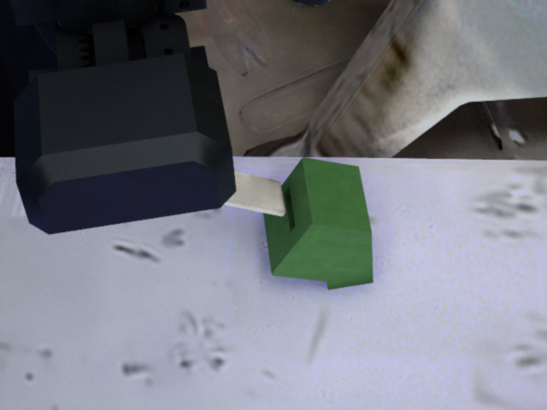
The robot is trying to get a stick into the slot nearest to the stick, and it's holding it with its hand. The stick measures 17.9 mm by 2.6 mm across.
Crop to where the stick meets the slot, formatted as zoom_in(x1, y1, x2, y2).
zoom_in(210, 150, 330, 270)
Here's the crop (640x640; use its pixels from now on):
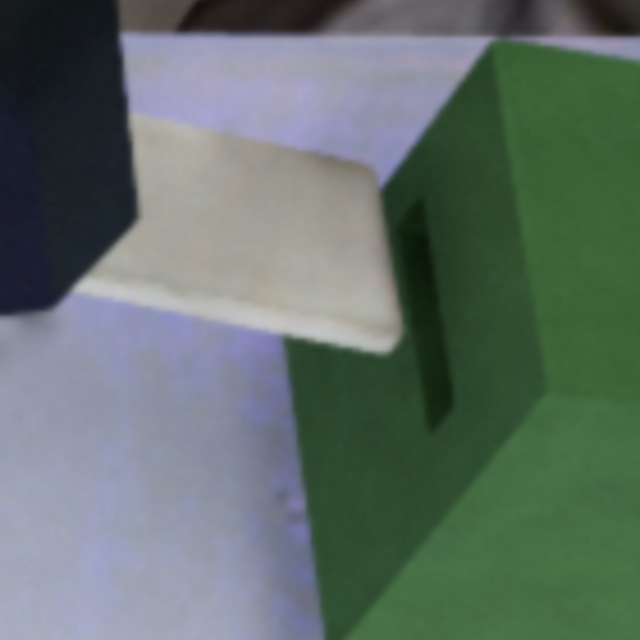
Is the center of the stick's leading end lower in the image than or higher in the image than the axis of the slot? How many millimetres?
Higher, 4 mm
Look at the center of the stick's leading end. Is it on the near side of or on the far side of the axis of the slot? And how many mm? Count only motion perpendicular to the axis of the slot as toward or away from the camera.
Near side, 4 mm
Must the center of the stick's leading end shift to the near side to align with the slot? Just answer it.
No
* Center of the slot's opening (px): (425, 314)
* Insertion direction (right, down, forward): [0.91, 0.13, 0.40]
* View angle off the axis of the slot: 66 deg
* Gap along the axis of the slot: 6 mm
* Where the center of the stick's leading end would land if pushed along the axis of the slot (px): (451, 270)
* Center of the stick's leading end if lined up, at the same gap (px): (360, 305)
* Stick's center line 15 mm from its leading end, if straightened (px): (209, 234)
